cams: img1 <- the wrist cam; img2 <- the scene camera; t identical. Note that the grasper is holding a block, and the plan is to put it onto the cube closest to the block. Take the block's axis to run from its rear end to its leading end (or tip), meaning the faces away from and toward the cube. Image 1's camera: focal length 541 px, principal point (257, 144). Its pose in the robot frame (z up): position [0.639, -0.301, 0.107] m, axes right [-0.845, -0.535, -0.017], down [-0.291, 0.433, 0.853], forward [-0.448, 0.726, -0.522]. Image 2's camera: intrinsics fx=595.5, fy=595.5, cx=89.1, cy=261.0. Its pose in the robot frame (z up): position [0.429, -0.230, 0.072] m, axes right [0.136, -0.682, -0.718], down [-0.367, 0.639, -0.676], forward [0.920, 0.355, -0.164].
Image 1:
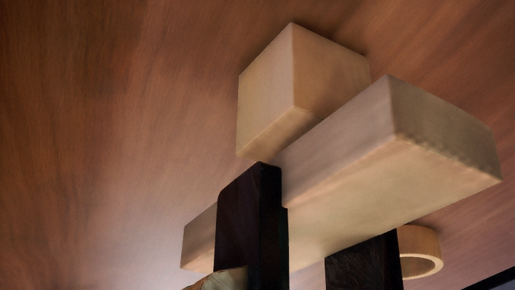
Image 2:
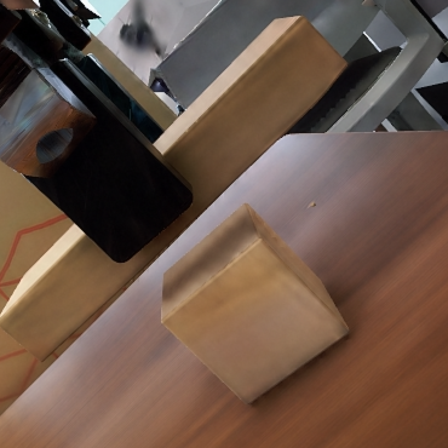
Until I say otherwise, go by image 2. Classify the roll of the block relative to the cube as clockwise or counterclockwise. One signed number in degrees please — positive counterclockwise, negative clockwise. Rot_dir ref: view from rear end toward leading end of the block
1
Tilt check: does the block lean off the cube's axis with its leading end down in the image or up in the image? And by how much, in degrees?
up, 1°
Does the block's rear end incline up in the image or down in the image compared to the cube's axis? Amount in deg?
down, 1°
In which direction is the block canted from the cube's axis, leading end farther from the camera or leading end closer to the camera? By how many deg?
0°
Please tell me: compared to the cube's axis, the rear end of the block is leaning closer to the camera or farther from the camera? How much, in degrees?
0°
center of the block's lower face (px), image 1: (308, 180)
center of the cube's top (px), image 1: (304, 148)
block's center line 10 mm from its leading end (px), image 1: (309, 216)
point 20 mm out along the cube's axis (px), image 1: (307, 215)
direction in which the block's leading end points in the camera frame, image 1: [0.03, -0.86, 0.51]
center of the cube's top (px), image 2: (204, 258)
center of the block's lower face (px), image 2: (178, 216)
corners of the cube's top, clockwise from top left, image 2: (161, 273), (246, 199), (262, 237), (158, 323)
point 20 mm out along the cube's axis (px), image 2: (144, 198)
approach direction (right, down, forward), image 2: [0.72, 0.68, 0.16]
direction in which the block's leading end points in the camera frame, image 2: [0.73, 0.67, 0.16]
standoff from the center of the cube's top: 11.4 mm
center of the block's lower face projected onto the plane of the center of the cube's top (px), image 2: (212, 249)
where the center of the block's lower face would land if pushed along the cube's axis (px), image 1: (307, 143)
